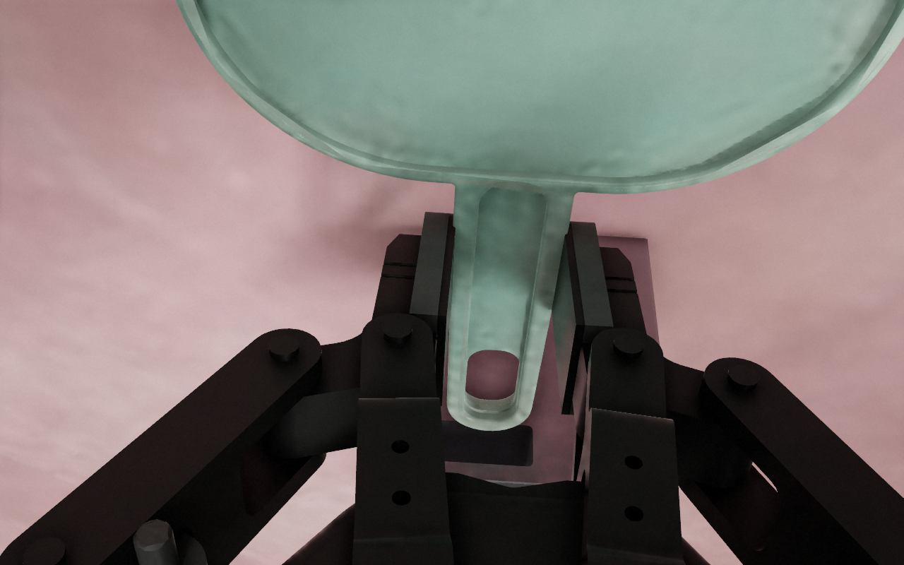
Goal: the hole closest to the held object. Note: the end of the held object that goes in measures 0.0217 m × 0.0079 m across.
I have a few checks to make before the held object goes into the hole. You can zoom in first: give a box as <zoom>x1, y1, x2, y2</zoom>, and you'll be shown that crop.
<zoom>300, 210, 630, 540</zoom>
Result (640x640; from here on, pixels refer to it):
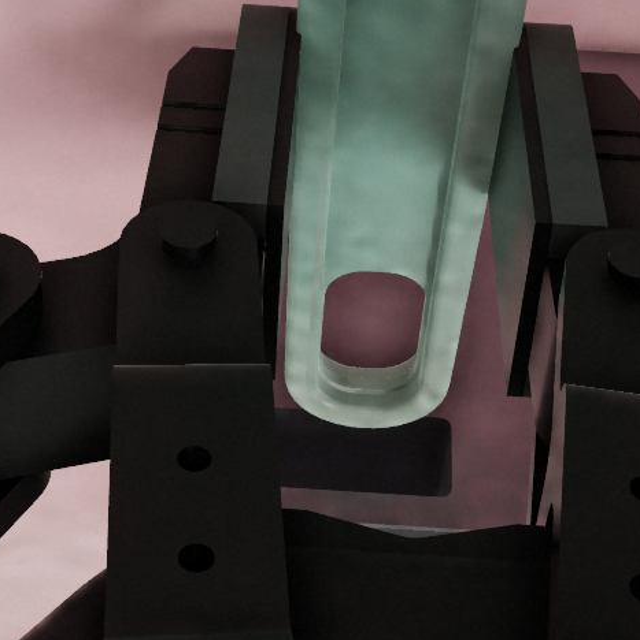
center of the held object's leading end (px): [361, 407]
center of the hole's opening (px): [355, 451]
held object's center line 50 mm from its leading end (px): [393, 139]
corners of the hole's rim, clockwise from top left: [261, 406], [451, 418], [451, 497], [256, 485]
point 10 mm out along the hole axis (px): [360, 413]
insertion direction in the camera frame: [-0.03, 0.63, 0.78]
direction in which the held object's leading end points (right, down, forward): [-0.04, 0.72, 0.70]
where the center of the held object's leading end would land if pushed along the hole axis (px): [360, 420]

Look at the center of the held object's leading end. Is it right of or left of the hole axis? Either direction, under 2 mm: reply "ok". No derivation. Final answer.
ok

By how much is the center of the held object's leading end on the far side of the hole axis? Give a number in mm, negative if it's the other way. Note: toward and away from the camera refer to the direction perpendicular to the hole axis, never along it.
+4.7

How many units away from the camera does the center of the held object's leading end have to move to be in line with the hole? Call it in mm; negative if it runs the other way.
-4.7

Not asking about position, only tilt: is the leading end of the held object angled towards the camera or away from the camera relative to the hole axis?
towards

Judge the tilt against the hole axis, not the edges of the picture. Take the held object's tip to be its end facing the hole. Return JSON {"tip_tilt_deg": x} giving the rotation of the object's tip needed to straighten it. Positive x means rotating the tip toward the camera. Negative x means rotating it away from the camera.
{"tip_tilt_deg": -7}
